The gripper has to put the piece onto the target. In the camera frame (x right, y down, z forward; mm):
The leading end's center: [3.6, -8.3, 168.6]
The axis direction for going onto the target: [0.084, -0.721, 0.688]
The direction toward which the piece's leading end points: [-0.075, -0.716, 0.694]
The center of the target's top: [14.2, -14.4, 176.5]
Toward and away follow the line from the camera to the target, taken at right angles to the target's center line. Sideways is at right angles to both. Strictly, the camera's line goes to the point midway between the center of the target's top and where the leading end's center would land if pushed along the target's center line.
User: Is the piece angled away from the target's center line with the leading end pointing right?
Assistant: no
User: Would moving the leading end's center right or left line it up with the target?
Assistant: right
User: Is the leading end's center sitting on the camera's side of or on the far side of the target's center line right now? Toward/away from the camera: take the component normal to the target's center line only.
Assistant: camera's side
